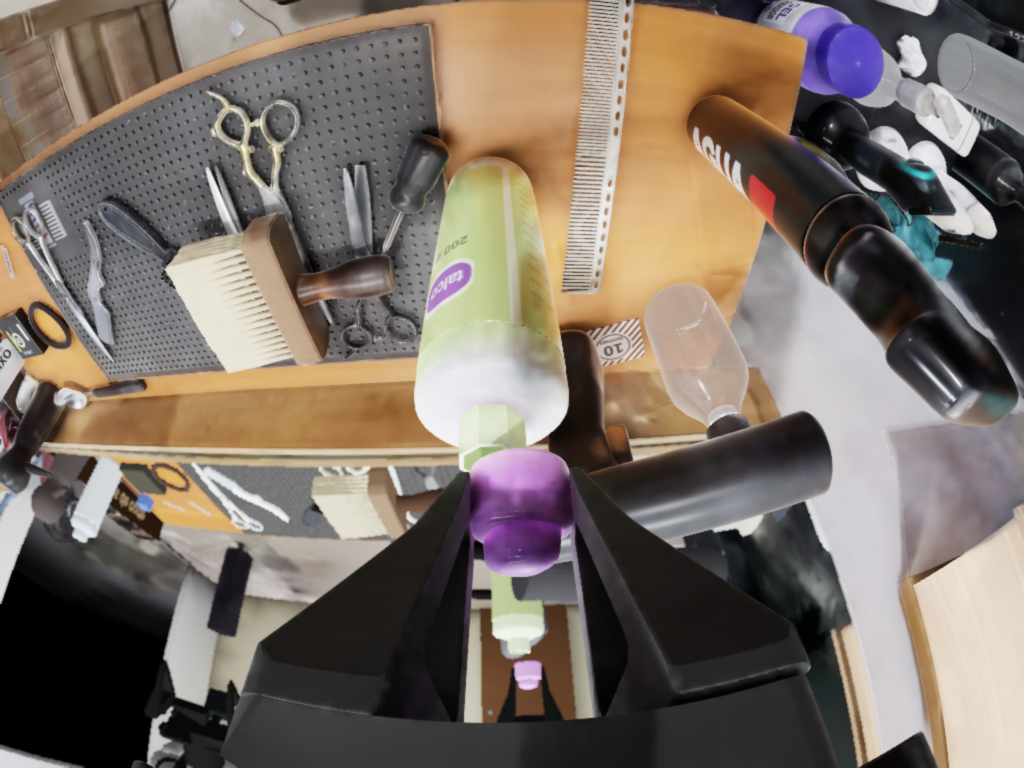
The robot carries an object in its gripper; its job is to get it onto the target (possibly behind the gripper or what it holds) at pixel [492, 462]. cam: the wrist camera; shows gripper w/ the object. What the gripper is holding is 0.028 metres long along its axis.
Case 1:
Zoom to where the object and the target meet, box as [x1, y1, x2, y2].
[300, 340, 620, 660]
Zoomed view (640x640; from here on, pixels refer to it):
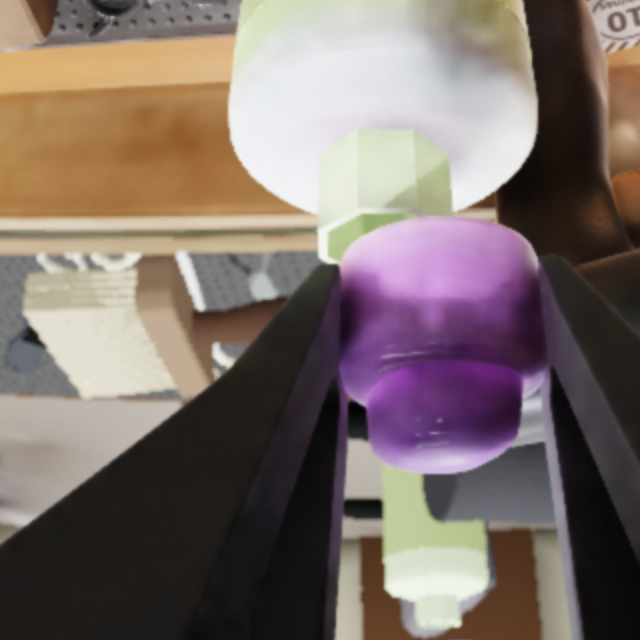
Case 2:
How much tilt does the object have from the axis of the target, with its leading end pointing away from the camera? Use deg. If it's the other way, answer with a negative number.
-1
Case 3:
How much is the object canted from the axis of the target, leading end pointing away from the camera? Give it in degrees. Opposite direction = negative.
-1
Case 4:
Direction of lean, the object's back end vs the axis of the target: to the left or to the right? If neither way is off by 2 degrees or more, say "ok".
ok
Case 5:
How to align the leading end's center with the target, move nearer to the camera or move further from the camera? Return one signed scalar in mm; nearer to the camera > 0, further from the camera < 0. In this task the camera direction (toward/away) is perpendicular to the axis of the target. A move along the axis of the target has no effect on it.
-11.5
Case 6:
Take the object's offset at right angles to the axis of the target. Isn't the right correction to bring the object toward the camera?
No
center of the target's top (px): [385, 245]
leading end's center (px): [438, 265]
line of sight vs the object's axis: 61 degrees
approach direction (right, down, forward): [-0.04, -0.75, 0.66]
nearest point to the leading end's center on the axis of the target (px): [386, 305]
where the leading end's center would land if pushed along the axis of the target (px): [434, 202]
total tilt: 1 degree
